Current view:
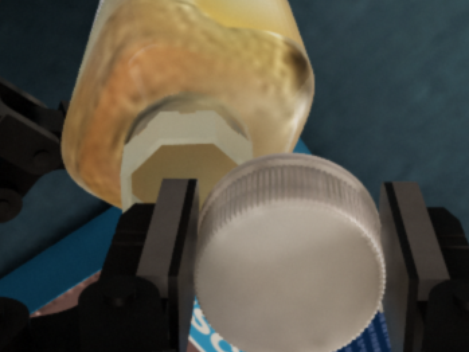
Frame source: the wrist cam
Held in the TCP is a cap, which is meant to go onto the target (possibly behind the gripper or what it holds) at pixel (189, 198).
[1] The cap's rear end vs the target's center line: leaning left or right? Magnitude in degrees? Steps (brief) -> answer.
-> Leading end at (288, 235)
10 mm back along its center line: (289, 262)
If it were straight, that would be at (294, 262)
The difference has a component of 4.8 px left
At about 5.26 px/mm, that's 4.8 / 5.26 = 0.9 mm
Its rear end leans asin(0.9 / 10) = 5° that way, so its leading end points right
So: 5 degrees left
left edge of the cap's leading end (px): (196, 243)
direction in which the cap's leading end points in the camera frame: [-0.03, -0.36, 0.93]
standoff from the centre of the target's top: 20.2 mm
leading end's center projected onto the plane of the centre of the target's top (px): (278, 187)
